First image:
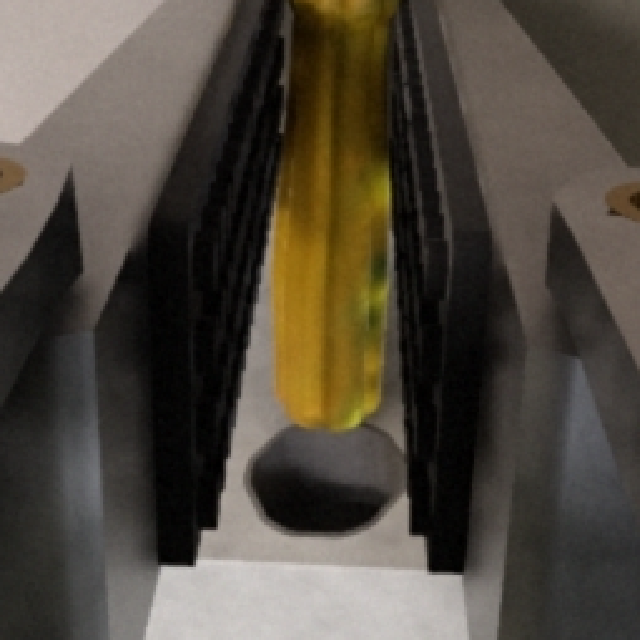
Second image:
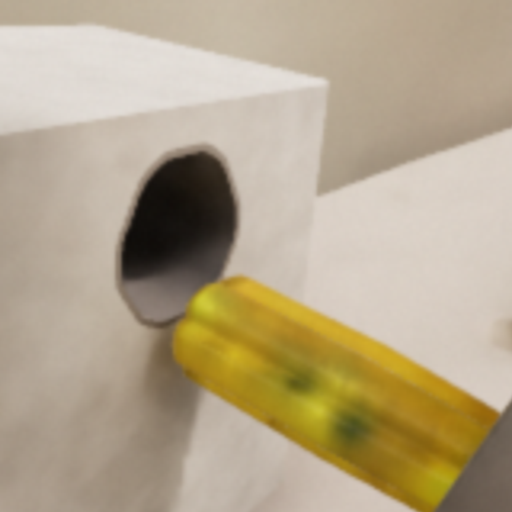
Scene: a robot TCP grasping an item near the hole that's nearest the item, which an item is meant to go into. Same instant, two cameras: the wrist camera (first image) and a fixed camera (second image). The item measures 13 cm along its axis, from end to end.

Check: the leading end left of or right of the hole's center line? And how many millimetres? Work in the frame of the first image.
right, 1.2 mm
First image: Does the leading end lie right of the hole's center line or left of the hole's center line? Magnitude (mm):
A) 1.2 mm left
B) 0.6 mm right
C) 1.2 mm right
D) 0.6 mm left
C
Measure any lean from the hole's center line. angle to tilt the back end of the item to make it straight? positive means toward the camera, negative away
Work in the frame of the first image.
+2°
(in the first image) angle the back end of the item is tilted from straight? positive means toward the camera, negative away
-2°
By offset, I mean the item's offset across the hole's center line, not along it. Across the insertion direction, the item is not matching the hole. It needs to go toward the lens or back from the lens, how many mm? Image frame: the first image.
Toward the lens, 8.6 mm.
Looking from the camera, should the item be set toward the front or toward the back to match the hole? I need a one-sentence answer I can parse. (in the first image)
It should be set toward the front.
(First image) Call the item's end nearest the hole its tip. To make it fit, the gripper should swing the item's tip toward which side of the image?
Right
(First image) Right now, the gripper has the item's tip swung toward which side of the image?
Left
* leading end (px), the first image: [327, 406]
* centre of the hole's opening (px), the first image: [326, 473]
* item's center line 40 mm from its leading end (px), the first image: [337, 113]
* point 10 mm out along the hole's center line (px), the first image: [318, 413]
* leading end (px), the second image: [205, 323]
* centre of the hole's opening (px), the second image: [183, 241]
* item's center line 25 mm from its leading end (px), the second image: [399, 433]
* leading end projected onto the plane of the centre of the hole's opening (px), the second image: [186, 315]
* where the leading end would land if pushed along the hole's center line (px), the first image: [329, 420]
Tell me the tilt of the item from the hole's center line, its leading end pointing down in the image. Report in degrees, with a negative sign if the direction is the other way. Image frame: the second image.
-7
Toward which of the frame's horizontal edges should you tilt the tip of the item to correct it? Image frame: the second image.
Toward the bottom edge
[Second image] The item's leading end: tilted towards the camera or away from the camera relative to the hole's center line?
away
